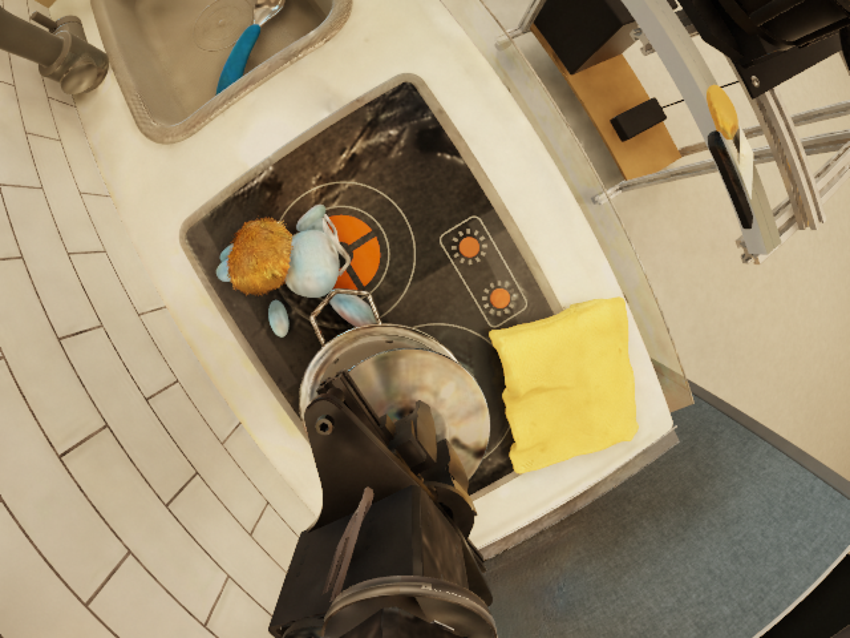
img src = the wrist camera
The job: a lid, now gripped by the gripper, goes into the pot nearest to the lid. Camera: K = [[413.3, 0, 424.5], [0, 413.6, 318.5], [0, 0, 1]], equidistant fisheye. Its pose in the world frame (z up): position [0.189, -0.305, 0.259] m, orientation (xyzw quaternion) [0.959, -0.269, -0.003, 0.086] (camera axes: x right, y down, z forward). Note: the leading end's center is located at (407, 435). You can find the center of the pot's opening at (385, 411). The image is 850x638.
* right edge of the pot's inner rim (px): (460, 416)
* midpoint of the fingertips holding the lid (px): (411, 437)
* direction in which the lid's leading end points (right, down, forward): [-0.23, -0.06, 0.97]
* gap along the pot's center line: 46.9 mm
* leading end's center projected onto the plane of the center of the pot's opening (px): (407, 399)

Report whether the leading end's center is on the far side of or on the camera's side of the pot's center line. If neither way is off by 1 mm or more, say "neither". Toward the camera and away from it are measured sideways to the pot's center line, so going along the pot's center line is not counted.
camera's side

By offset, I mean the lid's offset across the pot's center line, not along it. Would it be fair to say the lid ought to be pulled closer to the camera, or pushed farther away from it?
pushed

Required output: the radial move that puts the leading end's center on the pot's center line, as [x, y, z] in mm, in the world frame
[-14.8, 0.6, 0.0]

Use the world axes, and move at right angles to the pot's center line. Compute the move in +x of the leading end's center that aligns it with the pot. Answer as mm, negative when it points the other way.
-14.8

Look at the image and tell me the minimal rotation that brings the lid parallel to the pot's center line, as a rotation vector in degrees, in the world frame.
[-1, -13, 0]

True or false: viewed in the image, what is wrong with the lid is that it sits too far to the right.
True

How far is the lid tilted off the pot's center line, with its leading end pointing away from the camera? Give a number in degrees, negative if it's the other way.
7

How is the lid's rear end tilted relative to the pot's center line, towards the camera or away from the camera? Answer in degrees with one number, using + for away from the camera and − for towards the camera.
-7

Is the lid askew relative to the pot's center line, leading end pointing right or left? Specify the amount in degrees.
left, 10 deg

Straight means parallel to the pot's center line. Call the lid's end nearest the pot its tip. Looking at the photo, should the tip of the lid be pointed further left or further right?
It should be pointed further right.
